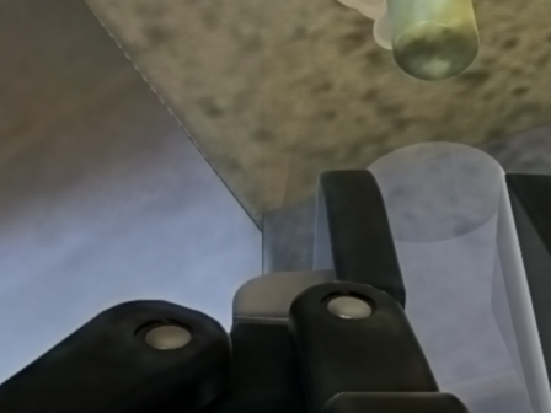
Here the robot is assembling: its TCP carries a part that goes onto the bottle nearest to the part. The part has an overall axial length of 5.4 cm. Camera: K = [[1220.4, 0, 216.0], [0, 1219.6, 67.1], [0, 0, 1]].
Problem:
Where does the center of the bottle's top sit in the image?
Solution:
[436, 54]
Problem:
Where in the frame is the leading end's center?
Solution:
[429, 194]
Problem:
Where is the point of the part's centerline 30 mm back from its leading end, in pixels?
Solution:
[460, 381]
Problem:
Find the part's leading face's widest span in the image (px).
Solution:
156 px
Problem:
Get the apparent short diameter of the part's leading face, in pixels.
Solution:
100 px
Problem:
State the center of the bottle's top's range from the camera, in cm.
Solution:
17.4 cm
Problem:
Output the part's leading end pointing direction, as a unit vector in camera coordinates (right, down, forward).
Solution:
[0.01, -0.67, 0.74]
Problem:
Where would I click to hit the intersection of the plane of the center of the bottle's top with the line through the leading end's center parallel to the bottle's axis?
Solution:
[419, 118]
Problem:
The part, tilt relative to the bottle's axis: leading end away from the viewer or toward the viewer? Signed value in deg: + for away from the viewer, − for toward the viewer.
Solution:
1
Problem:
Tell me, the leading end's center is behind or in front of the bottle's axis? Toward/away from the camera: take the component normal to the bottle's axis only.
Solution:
behind
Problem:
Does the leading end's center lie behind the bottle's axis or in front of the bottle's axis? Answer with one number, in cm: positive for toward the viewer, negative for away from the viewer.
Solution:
-1.2
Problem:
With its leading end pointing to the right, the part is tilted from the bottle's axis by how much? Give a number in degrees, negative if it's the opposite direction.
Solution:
-1
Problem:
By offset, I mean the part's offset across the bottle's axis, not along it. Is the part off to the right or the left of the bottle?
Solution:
It's off to the left.
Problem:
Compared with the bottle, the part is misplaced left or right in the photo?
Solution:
Left
